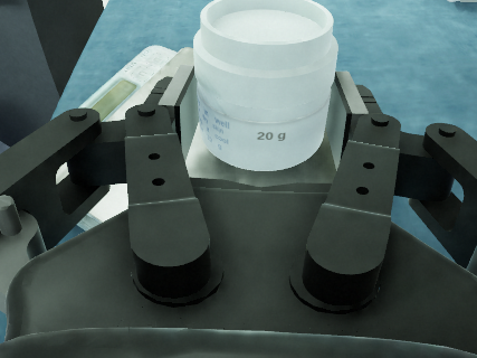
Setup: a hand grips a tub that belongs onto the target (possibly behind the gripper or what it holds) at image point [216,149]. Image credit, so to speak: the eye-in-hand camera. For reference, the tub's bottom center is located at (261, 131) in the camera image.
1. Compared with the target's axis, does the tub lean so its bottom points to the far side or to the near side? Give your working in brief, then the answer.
If it were straight, the tub would be seen about 41° from end-on
It's seen about 51° from end-on
Its tail end leans 51 - 41 = 10° to the far side, so its bottom points to the near side
Final answer: near side
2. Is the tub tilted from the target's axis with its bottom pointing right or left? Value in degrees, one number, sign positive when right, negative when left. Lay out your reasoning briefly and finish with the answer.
Bottom at (261, 131)
30 mm back along its center line: (264, 64)
If it were straight, that would be at (263, 73)
The difference has a component of 2.2 px right
At about 2.89 px/mm, that's 2.2 / 2.89 = 0.8 mm
Its tail end leans asin(0.8 / 30) = 2° that way, so its bottom points left
Final answer: -2
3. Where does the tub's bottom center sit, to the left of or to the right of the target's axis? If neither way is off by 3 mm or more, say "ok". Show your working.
Bottom at (261, 131), target at (216, 148)
Gap along the axis ≈ 7.0 mm
Pushed straight on, it lands at (261, 143)
Its miss has a component of 44.7 px right
Scale that way ≈ 2.52 px/mm
Offset = 44.7 / 2.52 = 17.7 mm
Final answer: right
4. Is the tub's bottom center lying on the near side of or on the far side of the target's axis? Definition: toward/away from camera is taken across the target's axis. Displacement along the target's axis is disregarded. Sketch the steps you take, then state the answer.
Bottom at (261, 131), target at (216, 148)
Gap along the axis ≈ 7.0 mm
Pushed straight on, it lands at (261, 143)
Its miss has a component of 5.0 px to the far side
Scale that way ≈ 1.94 px/mm
Offset = 5.0 / 1.94 = 2.6 mm
Final answer: far side
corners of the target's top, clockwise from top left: (42, 181), (184, 44), (374, 108), (276, 318)
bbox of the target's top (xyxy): [42, 44, 374, 318]
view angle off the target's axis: 39°
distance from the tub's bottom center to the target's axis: 17.9 mm
